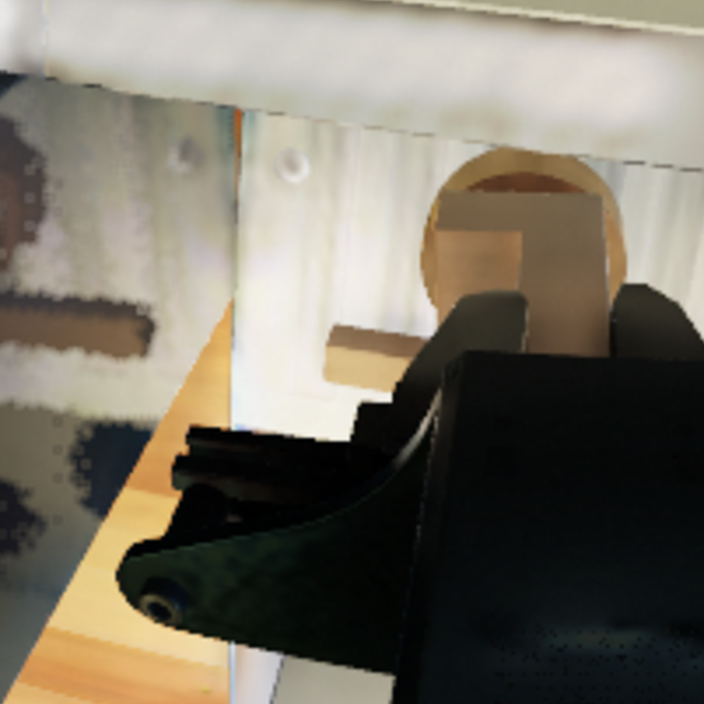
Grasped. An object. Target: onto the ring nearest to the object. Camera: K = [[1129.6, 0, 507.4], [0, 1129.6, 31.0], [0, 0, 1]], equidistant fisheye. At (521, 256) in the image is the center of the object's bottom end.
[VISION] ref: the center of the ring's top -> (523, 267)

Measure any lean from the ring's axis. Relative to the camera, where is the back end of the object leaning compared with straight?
Away from the camera
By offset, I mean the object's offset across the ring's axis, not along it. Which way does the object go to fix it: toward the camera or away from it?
Away from the camera, 3.5 mm.
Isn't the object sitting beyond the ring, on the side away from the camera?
No
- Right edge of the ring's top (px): (628, 272)
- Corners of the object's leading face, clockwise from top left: (441, 188), (603, 192), (596, 319), (444, 315)
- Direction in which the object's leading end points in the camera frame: [0.04, -0.34, 0.94]
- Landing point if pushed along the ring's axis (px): (521, 251)
